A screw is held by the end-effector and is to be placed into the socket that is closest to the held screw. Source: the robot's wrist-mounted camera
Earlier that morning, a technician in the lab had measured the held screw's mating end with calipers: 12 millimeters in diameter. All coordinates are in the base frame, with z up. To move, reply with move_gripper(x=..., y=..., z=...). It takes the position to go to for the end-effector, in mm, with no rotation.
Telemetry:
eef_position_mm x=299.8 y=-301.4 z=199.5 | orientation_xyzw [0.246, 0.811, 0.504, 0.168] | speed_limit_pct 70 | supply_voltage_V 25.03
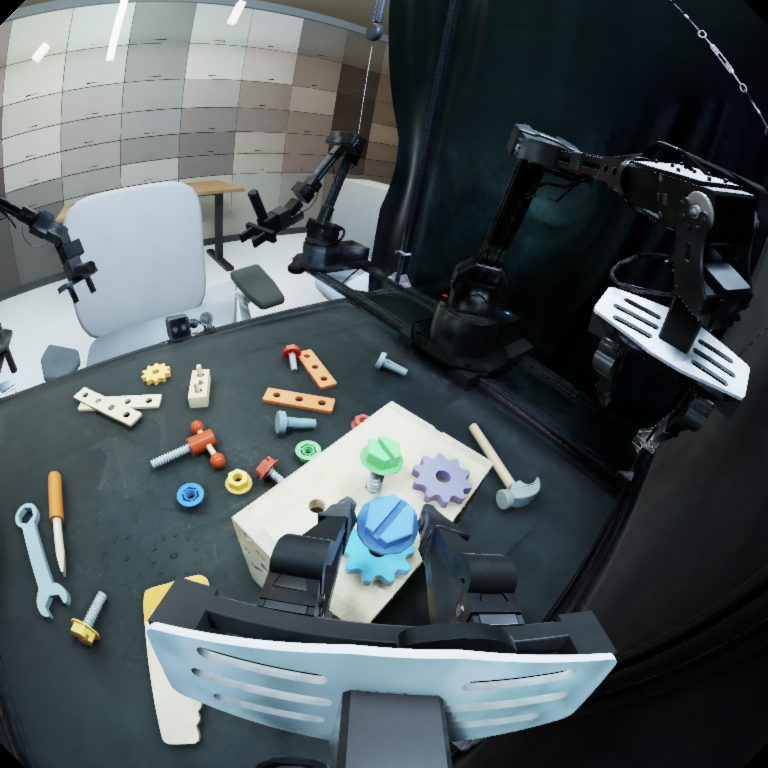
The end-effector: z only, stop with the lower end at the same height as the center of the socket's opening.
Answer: move_gripper(x=299.8, y=-301.4, z=180.5)
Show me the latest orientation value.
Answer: [0.246, 0.811, 0.504, 0.168]
